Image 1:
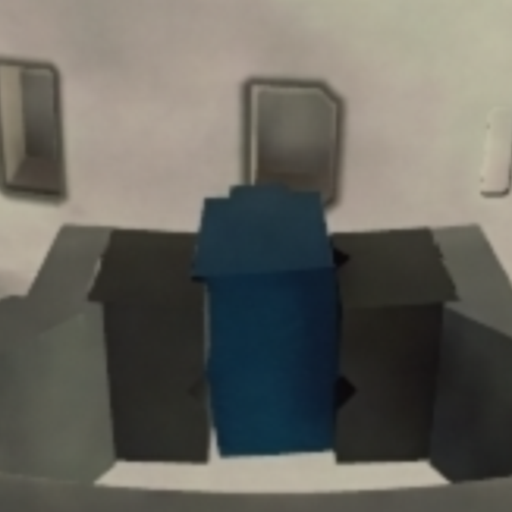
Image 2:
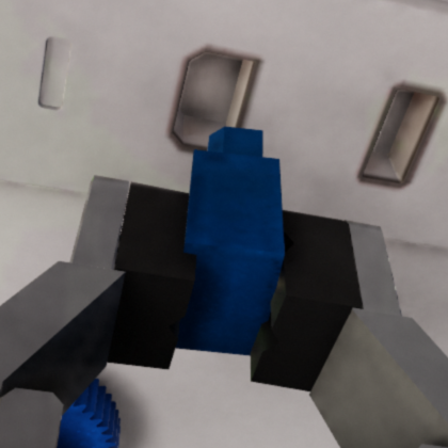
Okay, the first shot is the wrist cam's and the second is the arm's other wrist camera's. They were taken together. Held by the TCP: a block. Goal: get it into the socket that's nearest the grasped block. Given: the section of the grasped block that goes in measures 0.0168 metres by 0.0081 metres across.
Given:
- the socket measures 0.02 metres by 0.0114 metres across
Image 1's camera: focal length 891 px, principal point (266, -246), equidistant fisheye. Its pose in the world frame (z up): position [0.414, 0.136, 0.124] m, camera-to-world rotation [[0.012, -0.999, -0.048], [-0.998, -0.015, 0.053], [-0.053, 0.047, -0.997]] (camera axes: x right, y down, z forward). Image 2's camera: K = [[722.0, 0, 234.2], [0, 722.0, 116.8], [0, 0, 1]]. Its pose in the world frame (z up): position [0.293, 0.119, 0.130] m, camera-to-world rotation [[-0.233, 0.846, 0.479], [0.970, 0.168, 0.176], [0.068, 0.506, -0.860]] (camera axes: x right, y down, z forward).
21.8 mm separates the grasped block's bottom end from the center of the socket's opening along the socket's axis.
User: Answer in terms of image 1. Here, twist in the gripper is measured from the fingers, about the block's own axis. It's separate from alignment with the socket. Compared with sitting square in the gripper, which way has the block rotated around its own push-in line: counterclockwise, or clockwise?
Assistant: It has rotated counterclockwise, by 5 degrees.
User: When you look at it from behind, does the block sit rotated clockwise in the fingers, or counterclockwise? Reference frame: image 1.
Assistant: counterclockwise
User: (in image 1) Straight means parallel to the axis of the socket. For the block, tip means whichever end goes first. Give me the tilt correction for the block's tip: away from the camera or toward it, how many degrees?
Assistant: Toward the camera, 8°
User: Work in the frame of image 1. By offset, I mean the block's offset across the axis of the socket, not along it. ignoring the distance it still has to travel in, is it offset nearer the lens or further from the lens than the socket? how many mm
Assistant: further from the lens, 1.1 mm
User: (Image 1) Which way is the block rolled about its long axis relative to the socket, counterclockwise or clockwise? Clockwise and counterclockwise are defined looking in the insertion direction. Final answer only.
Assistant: Counterclockwise
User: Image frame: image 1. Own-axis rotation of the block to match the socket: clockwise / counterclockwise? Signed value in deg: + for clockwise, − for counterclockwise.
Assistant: 6
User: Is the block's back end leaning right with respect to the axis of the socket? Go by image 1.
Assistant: Yes
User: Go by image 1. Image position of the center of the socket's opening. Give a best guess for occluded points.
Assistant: (293, 153)
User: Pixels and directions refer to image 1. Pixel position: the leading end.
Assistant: (271, 247)
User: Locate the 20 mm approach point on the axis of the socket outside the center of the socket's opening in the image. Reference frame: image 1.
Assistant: (288, 232)
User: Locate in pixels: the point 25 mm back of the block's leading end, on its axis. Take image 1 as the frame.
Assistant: (274, 366)
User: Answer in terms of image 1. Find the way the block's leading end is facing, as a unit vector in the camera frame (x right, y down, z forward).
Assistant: [-0.01, 0.09, 1.00]
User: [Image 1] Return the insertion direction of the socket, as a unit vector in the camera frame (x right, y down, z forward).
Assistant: [0.05, -0.05, 1.00]
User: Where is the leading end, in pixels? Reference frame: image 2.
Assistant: (229, 169)
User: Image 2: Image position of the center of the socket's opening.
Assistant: (211, 104)
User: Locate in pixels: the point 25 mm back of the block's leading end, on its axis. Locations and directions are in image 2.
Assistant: (225, 297)
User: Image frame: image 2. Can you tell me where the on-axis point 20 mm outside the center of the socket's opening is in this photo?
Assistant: (216, 166)
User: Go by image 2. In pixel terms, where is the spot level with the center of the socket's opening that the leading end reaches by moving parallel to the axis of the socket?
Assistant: (222, 101)
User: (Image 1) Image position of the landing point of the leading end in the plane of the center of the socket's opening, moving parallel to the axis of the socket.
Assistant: (279, 159)
